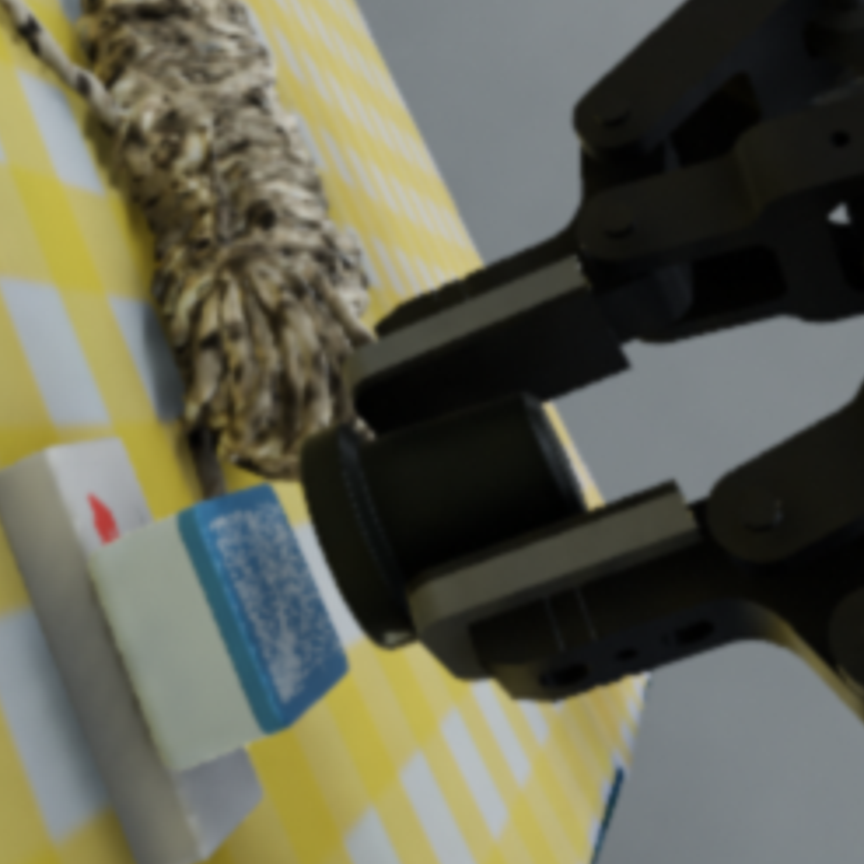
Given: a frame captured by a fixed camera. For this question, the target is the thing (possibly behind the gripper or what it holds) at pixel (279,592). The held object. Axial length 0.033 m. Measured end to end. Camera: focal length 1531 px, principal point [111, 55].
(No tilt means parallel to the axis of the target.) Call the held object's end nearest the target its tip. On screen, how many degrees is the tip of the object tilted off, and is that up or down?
2°, up

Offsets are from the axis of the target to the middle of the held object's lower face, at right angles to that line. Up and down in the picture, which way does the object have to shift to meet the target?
Down

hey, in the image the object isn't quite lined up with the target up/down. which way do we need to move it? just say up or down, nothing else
down

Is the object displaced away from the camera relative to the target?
No

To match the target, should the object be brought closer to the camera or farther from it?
Farther

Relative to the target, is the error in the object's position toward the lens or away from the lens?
Toward the lens
